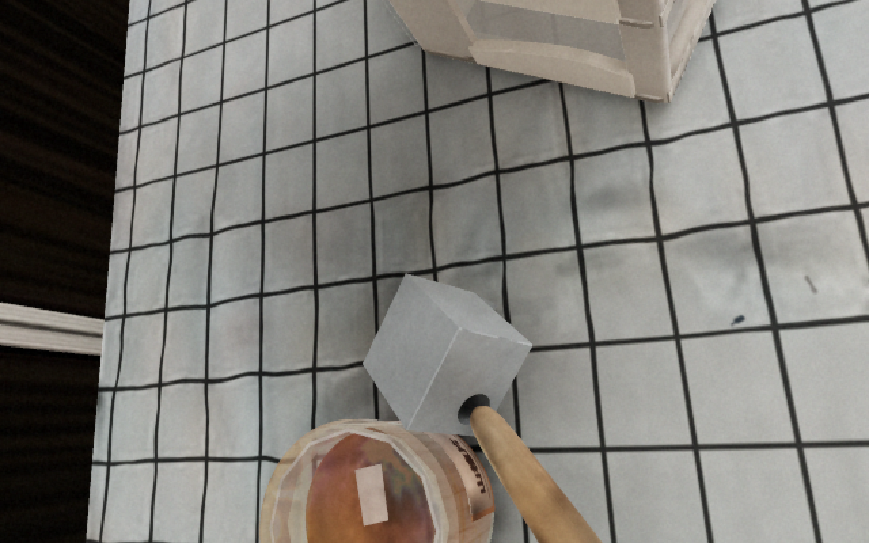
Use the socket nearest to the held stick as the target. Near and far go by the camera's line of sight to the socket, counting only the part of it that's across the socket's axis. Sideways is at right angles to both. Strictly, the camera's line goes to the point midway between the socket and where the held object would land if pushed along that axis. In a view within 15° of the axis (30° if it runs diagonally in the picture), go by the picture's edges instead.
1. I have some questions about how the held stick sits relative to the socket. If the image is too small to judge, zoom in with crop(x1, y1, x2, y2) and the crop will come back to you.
crop(430, 370, 590, 530)
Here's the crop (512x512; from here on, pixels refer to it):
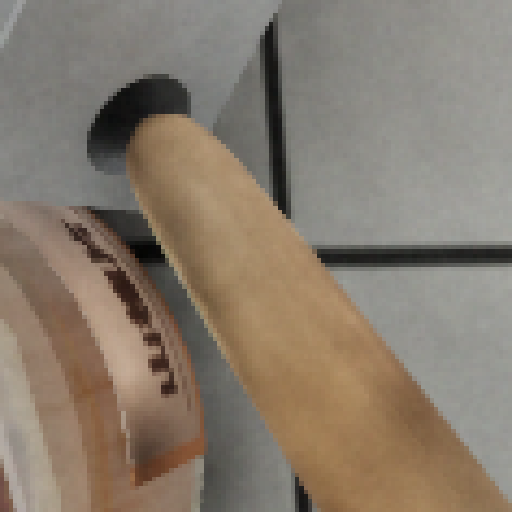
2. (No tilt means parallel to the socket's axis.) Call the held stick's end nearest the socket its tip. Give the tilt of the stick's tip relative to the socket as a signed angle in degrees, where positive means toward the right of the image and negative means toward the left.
+3°
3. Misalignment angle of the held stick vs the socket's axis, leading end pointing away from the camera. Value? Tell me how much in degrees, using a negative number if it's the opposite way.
+11
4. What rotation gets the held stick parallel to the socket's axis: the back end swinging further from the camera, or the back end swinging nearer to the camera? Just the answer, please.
further
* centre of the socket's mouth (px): [139, 125]
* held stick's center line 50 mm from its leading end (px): [353, 423]
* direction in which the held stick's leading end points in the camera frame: [-0.32, -0.34, 0.88]
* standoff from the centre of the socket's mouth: 3 mm
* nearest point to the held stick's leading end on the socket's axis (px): [152, 142]
